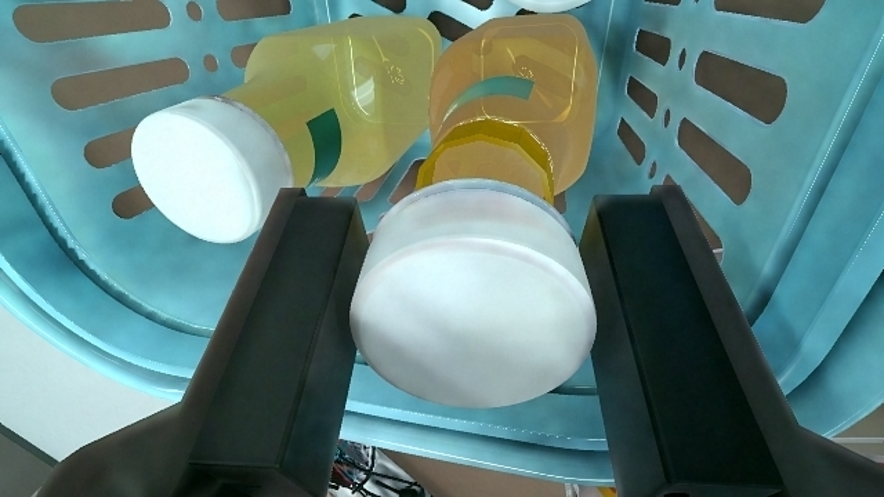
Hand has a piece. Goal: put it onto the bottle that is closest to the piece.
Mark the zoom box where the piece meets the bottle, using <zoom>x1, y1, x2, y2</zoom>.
<zoom>280, 50, 650, 420</zoom>
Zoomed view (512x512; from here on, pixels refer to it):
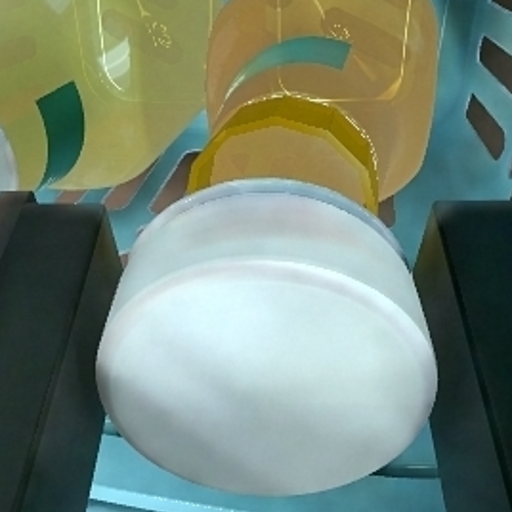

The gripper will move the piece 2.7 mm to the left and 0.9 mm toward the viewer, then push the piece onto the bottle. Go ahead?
No. Tilt the piece's rear end 10° to the left, pivoting on its leading end. Then make that move, and push it straight on.
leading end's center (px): (264, 306)
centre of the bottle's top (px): (276, 213)
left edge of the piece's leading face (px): (122, 275)
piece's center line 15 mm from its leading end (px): (262, 390)
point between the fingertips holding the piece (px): (265, 232)
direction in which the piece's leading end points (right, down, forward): [0.07, -0.59, 0.80]
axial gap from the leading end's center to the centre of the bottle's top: 25.1 mm
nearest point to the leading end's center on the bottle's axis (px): (246, 295)
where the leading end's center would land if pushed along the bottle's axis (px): (290, 222)
